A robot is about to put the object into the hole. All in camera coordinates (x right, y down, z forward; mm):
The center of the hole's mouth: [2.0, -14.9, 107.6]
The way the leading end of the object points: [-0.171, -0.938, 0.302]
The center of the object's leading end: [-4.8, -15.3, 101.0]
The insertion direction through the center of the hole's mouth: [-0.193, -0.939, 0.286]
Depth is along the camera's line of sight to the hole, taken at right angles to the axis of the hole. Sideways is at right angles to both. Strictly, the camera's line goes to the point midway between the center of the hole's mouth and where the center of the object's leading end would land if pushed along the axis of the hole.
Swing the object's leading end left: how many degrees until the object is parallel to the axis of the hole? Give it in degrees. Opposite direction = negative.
1

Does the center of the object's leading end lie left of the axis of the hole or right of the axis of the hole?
Left

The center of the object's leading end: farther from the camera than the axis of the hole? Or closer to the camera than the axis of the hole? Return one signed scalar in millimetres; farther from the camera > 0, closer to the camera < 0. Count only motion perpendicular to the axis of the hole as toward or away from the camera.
-6.9

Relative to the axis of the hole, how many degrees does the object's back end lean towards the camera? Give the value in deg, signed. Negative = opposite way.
1
